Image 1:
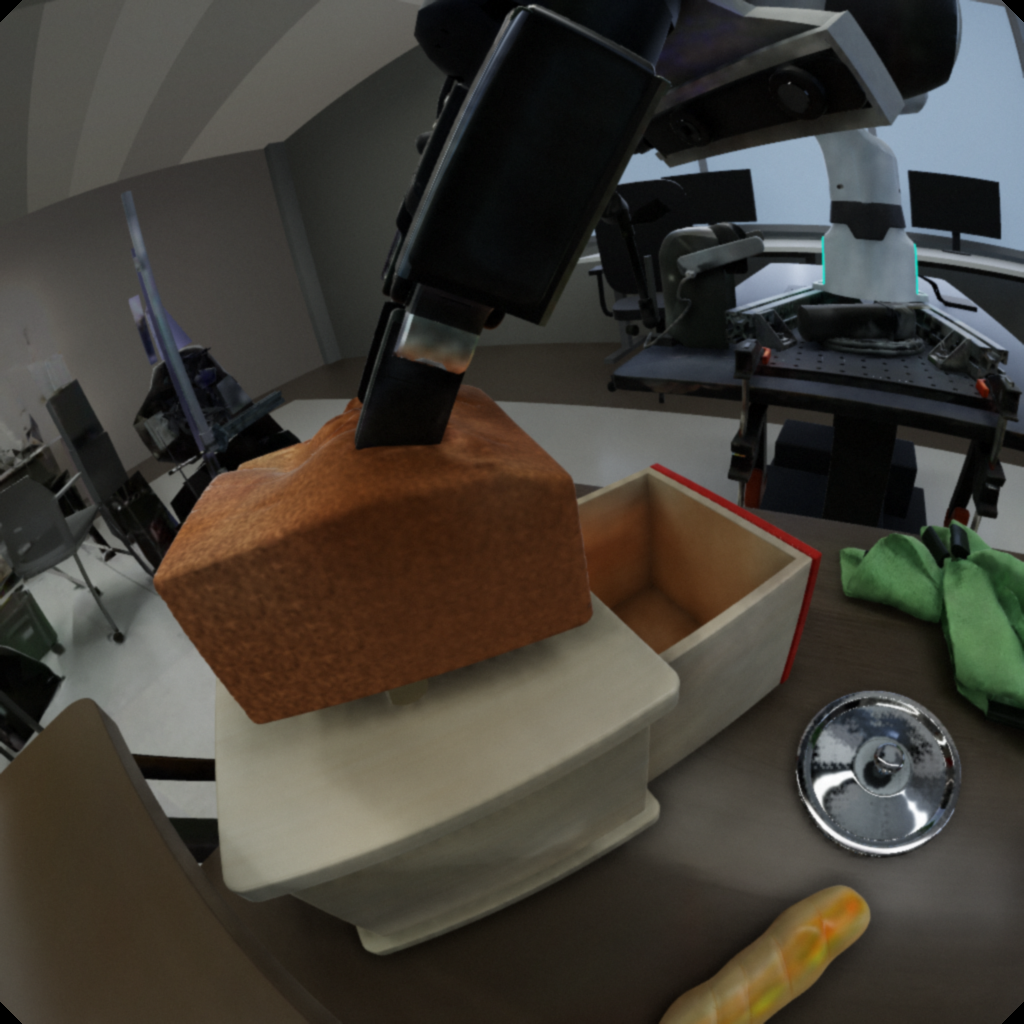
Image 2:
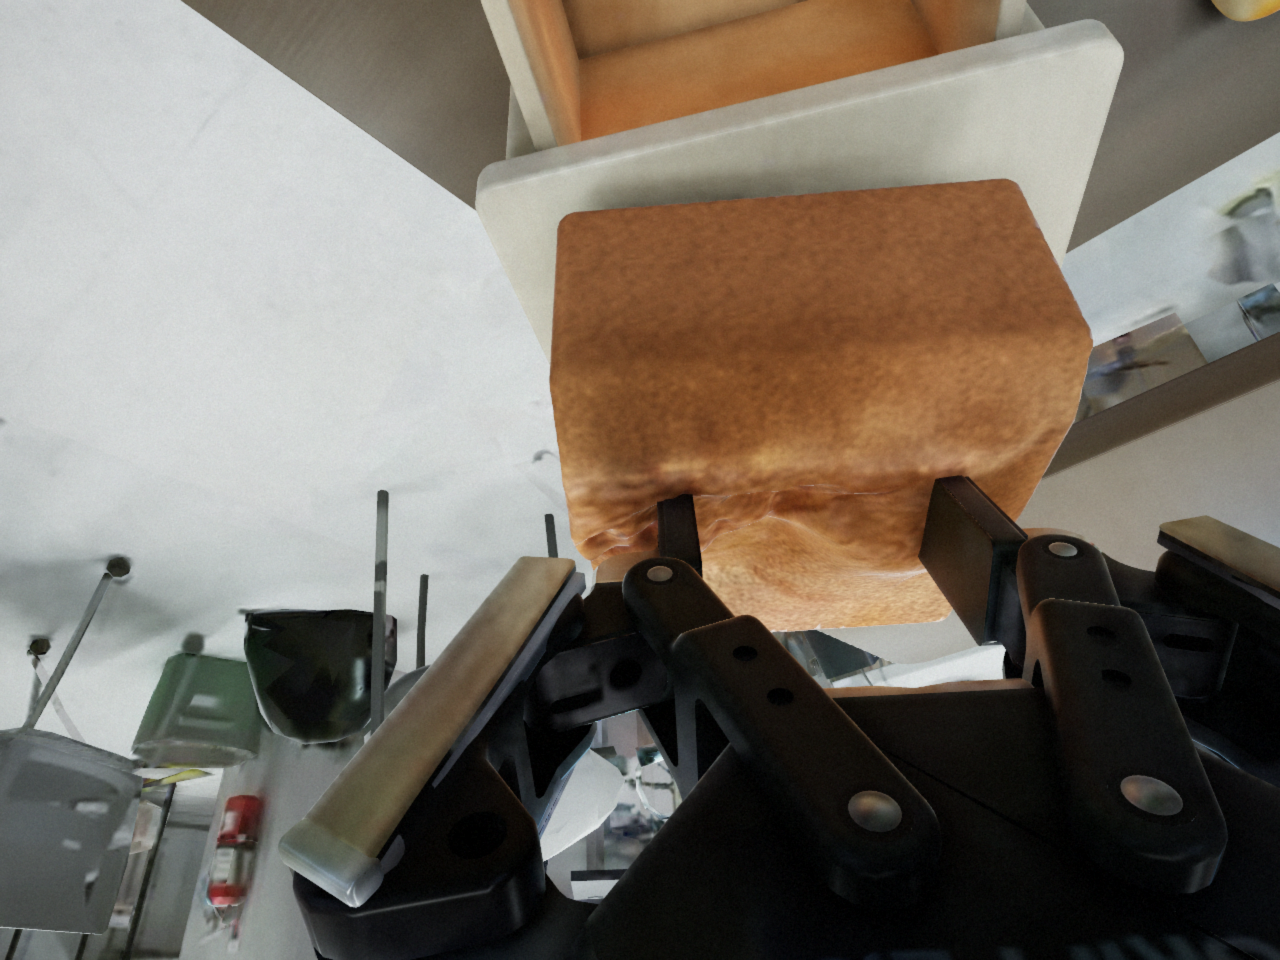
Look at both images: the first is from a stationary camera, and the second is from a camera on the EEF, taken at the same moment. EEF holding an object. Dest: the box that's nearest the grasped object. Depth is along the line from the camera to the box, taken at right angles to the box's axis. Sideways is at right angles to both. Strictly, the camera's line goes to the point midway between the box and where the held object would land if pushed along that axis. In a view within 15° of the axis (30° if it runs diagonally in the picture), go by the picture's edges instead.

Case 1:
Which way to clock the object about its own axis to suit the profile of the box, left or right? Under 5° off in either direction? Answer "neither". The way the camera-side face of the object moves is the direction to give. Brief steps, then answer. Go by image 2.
Across its leading end, its midline runs from [587, 371] to [945, 347]
Matched to the box, that would run from [592, 390] to [951, 326]
So it's rolled about 9° right
Final answer: left
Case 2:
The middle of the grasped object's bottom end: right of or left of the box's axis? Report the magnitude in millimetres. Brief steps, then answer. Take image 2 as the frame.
Leading end at [765, 359], box at [796, 349]
Gap along the axis ≈ 14.4 mm
Pushed straight on, it lands at [758, 322]
Its miss has a component of 31.7 px left
Scale that way ≈ 3.46 px/mm
Offset = 31.7 / 3.46 = 9.2 mm
Final answer: left, 9.2 mm
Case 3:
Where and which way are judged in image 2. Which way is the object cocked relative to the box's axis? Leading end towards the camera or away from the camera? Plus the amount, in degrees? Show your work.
If it were straight, the object would be seen about 49° from end-on
It's seen about 48° from end-on
Its back end leans 49 - 48 = 1° towards the camera, so its leading end points away from the camera
Final answer: away, 1°
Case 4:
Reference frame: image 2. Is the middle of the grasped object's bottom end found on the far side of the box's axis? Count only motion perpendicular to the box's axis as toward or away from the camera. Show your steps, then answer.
Image 2: leading end at [765, 359], box at [796, 349]
Image 1: leading end at [402, 587], box at [386, 646]
Let g be the gap along the axis, d the offset away from image 2's camera, and s the offset to the right in image 2
s ≈ -9.1 mm
In image 2 it looks 0.5 mm out along the axis: 0.75 g + 0.66 d + 0.02 s = 0.5
In image 1 it looks 15.3 mm across the axis (right is positive): -1.0 d - 0.01 s = 15.3
Solving: g = 14.3 mm, d = -15.2 mm
Final answer: no
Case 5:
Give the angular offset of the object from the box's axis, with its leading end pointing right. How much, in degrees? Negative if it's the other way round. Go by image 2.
1
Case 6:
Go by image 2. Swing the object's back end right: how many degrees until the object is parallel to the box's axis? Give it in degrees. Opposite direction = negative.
1
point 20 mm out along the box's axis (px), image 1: [366, 607]
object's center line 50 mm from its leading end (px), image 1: [355, 466]
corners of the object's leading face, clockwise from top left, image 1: [285, 559], [504, 488], [593, 624], [258, 728]
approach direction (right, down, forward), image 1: [0.19, 0.83, 0.52]
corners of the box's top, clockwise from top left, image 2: [464, 193], [1138, 33], [1008, 449], [618, 513]
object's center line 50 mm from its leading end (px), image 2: [792, 512]
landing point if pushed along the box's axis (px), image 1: [414, 615]
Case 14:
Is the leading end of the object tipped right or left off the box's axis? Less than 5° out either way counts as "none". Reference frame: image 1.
none
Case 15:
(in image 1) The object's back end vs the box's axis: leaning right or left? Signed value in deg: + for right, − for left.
1
